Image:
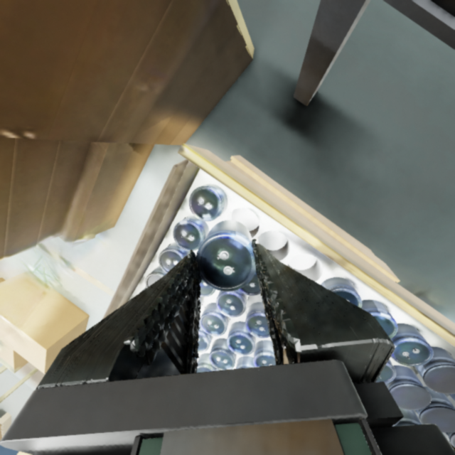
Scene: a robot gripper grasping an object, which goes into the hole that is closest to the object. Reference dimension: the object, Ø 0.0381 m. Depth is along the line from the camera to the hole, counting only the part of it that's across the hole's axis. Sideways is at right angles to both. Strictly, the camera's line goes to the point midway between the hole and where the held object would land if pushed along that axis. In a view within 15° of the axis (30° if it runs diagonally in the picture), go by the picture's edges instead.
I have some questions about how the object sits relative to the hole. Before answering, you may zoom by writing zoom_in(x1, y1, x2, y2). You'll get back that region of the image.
zoom_in(170, 200, 290, 320)
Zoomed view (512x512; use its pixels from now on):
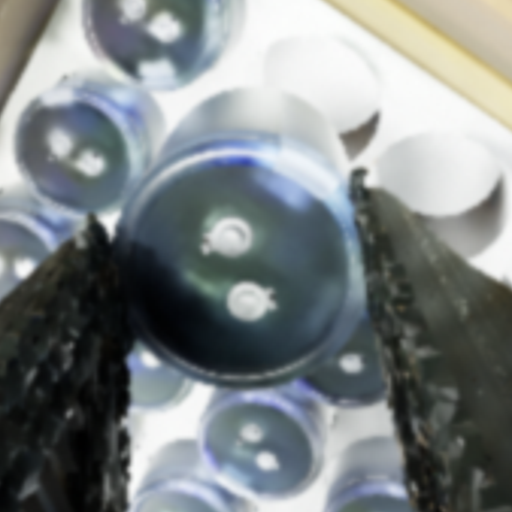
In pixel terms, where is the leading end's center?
(254,178)
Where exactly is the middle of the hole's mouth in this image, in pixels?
(308,106)
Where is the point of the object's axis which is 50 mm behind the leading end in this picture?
(240,271)
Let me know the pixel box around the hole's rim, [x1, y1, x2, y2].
[237, 35, 381, 173]
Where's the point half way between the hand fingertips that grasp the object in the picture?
(237,234)
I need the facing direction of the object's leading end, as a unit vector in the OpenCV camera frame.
[0.05, -0.19, 0.98]
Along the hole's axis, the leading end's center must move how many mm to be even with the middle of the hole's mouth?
Can't tell exactly from this far: roughly 50 to 73 mm. A closer look would settle it.
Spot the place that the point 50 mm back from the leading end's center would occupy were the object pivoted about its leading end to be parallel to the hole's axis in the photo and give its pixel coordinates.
(181,305)
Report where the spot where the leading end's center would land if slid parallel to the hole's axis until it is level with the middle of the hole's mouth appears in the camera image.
(302,94)
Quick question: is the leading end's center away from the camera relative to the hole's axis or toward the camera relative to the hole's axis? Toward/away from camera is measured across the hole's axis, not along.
Toward
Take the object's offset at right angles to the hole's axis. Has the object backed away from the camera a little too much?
No
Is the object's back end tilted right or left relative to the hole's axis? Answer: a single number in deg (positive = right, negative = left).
6
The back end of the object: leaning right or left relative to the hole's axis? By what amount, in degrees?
Right, 6 degrees
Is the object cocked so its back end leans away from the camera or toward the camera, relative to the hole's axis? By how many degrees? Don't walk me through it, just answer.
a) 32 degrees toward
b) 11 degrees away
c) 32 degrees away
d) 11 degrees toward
d
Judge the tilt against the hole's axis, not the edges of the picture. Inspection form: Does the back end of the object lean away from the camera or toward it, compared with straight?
The back end leans 11° toward the camera.
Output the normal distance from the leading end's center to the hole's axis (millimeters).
3.6 mm
